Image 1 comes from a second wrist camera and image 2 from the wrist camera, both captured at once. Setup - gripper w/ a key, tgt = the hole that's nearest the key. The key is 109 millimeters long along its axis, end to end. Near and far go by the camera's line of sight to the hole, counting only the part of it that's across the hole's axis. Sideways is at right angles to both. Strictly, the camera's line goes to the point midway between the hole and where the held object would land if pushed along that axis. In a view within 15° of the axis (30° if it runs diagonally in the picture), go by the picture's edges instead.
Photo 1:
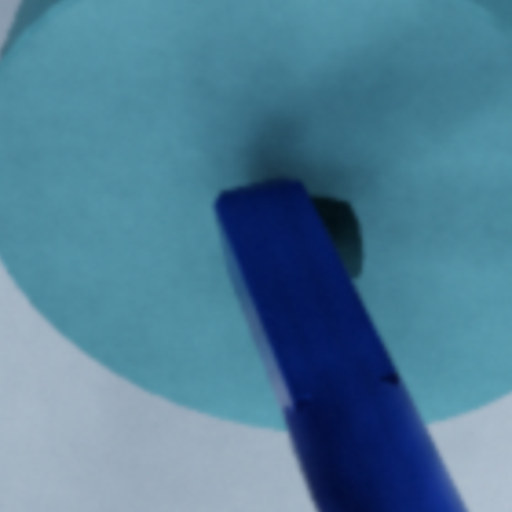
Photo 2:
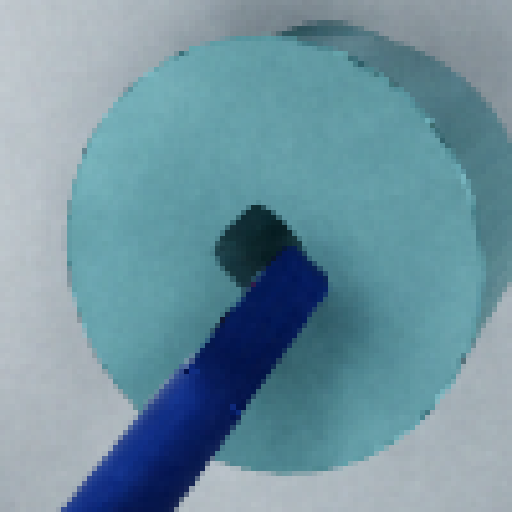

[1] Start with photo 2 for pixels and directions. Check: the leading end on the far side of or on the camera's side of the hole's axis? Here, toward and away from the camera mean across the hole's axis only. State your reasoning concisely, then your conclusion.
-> Photo 2: leading end at (300, 272), hole at (259, 253)
Photo 1: leading end at (257, 211), hole at (302, 241)
Let g be the gap along the axis, d the offset away from photo 2's camera, and s the offset downward in photo 2
s ≈ 4.9 mm
In photo 2 it looks -3.5 mm out along the axis: 0.34 g + 0.94 d - 0.04 s = -3.5
In photo 1 it looks -1.9 mm out along the axis: 0.7 g + 0.01 d - 0.72 s = -1.9
Solving: g = 2.4 mm, d = -4.4 mm
So: camera's side

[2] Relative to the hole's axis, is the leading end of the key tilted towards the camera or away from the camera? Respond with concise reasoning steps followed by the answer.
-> Leading end at (300, 272)
30 mm back along its center line: (196, 407)
If it were straight, that would be at (228, 319)
The difference has a component of 80.1 px away from the camera
At about 8.17 px/mm, that's 80.1 / 8.17 = 9.8 mm
Its rear end leans asin(9.8 / 30) = 19° that way, so its leading end points towards the camera
So: towards

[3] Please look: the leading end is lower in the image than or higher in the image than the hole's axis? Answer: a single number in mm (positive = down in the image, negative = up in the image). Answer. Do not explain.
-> 4.9

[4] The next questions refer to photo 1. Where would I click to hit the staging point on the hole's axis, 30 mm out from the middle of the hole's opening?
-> (263, 503)

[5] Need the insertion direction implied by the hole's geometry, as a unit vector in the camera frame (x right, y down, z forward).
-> [0.02, -0.79, 0.61]

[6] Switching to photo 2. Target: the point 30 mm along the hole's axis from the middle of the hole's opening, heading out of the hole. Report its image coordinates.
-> (182, 294)

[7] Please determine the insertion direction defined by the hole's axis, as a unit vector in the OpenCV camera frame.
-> [0.38, 0.03, 0.93]

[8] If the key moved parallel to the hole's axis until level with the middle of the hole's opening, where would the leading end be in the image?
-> (304, 269)

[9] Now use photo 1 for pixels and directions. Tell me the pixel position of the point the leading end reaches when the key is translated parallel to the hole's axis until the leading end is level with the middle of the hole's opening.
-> (260, 193)
